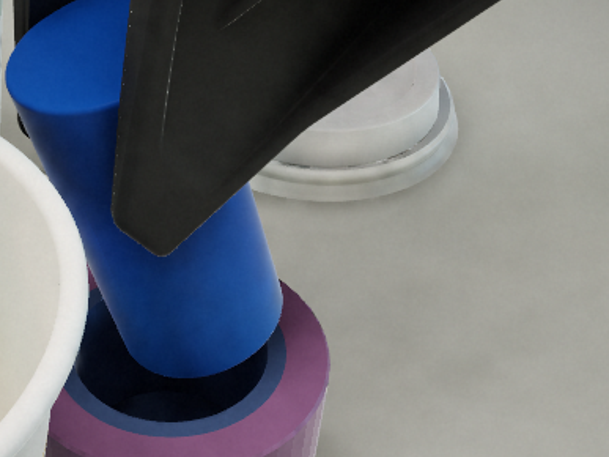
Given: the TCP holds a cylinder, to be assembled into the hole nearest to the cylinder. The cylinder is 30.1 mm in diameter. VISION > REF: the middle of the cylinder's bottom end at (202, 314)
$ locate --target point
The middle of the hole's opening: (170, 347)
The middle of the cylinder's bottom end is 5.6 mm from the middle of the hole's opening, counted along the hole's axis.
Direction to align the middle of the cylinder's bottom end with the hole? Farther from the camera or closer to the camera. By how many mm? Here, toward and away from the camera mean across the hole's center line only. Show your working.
Lower end at (202, 314), hole at (170, 347)
Gap along the axis ≈ 5.6 mm
Pushed straight in, it lands at (200, 336)
Its miss has a component of 12.3 px farther from the camera
Scale that way ≈ 3.87 px/mm
Offset = 12.3 / 3.87 = 3.2 mm
Final answer: 3.2 mm closer

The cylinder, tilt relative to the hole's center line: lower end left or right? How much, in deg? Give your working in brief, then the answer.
Lower end at (202, 314)
50 mm back along its center line: (120, 94)
If it were straight, that would be at (216, 71)
The difference has a component of 95.2 px left
At about 6.71 px/mm, that's 95.2 / 6.71 = 14.2 mm
Its top leans asin(14.2 / 50) = 16° that way, so its lower end points right
Final answer: 16 degrees right

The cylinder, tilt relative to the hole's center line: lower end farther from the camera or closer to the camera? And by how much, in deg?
5 degrees farther

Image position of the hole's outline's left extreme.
(71, 342)

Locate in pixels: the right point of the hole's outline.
(269, 351)

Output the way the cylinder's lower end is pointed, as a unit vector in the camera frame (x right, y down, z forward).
[0.26, 0.65, 0.71]

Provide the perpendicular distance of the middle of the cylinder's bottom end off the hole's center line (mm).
6.4
